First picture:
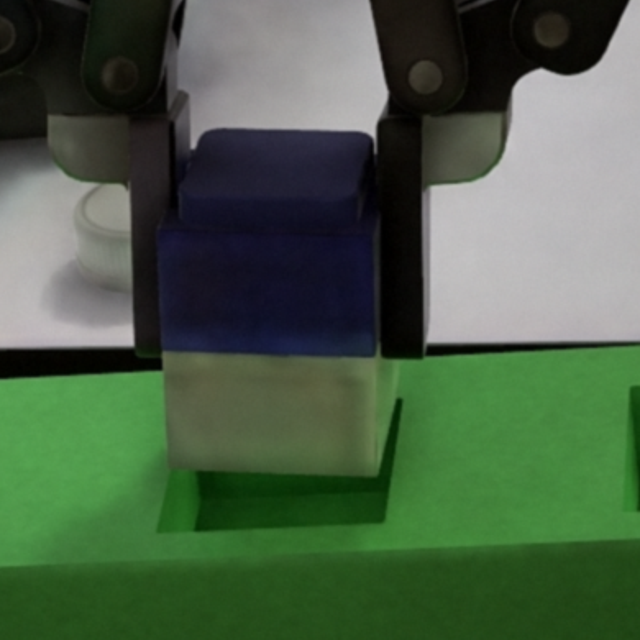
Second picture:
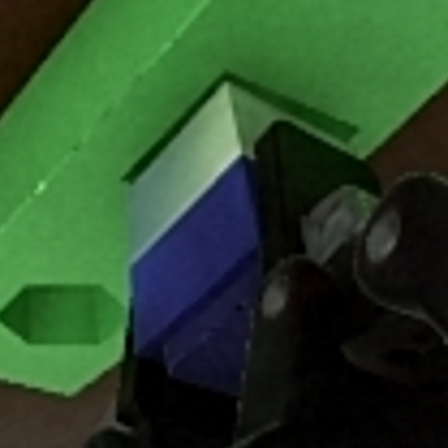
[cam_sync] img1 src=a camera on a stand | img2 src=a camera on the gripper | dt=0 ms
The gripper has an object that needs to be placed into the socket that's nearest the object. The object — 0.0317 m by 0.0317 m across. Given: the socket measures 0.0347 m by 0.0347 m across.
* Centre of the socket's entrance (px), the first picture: [281, 464]
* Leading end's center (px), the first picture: [286, 426]
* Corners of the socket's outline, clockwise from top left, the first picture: [185, 408], [403, 397], [384, 523], [155, 533]
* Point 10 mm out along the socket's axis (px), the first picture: [273, 409]
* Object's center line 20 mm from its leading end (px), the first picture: [282, 307]
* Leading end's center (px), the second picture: [241, 170]
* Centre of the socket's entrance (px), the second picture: [241, 156]
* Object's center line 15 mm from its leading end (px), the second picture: [253, 226]
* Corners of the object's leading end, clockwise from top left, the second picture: [225, 79], [356, 147], [255, 246], [125, 190]
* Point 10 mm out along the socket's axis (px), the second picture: [250, 195]
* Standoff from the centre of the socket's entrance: 5.4 mm
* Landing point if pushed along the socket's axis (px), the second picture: [237, 150]
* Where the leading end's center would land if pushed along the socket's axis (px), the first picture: [290, 456]

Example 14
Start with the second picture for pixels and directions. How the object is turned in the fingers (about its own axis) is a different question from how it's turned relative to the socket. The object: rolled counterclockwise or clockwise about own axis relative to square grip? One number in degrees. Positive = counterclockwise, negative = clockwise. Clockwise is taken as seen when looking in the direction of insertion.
-2

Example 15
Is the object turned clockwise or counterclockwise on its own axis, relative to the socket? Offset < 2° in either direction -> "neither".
neither

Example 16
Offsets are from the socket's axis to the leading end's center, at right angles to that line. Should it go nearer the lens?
No

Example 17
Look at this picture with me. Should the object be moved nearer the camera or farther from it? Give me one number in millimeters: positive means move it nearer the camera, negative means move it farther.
-2.2 mm

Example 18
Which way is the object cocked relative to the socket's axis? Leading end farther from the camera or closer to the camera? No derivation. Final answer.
Farther

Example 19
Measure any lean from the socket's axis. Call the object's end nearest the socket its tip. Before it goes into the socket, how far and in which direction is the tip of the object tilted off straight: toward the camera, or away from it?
8° away from the camera

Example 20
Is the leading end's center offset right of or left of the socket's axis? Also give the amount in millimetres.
0.6 mm left

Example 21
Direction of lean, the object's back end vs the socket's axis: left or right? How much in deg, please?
1° left

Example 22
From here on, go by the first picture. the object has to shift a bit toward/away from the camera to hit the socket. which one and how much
toward, 1.8 mm

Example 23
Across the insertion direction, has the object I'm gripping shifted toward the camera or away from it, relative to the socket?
It has shifted away from the camera.
